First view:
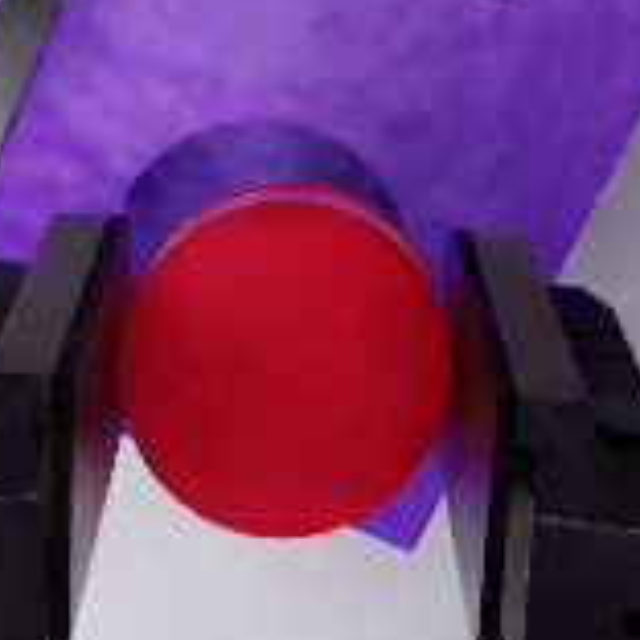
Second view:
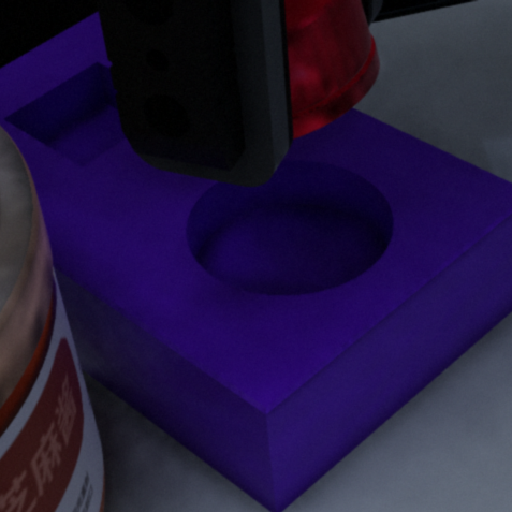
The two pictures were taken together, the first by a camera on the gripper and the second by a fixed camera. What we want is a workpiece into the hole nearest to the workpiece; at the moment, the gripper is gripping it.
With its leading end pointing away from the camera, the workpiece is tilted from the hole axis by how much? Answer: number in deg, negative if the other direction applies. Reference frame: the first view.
14
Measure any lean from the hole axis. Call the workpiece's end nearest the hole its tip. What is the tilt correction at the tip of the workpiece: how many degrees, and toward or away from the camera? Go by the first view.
14° toward the camera
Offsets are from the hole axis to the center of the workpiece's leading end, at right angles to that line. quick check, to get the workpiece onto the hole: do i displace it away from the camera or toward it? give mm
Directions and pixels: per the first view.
away from the camera, 2 mm
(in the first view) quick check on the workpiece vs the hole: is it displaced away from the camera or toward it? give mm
toward the camera, 2 mm
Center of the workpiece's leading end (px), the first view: [284, 341]
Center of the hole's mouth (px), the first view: [257, 266]
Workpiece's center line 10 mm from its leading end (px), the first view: [283, 362]
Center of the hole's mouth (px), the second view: [288, 224]
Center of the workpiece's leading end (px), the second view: [278, 90]
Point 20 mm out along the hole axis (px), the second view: [280, 118]
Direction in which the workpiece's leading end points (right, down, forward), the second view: [0.33, 0.69, 0.64]
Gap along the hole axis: 22 mm
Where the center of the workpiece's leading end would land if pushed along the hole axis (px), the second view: [286, 209]
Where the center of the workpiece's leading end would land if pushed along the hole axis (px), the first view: [287, 253]
